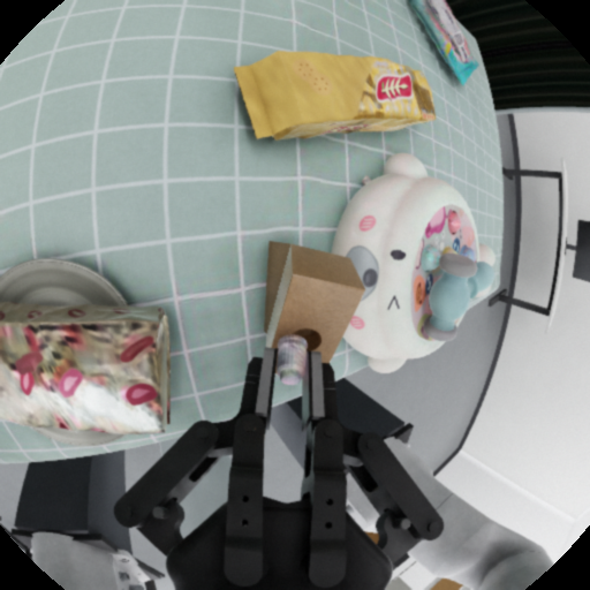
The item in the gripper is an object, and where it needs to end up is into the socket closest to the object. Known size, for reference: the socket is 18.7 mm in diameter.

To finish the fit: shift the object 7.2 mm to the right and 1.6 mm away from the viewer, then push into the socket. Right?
No. Swing the object's rear end 4.5 degrees to the right and 4.3 degrees toward the viewer, pivoting on its leading end. Then make that move, and push it straight in.
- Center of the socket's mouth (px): (305, 341)
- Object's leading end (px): (292, 343)
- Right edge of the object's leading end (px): (307, 343)
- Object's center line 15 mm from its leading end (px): (291, 365)
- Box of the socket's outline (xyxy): [288, 328, 321, 352]
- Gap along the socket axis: 3.1 mm
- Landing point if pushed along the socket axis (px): (292, 339)
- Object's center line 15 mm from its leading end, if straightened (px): (293, 363)
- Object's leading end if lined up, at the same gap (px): (305, 344)
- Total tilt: 6.2 degrees
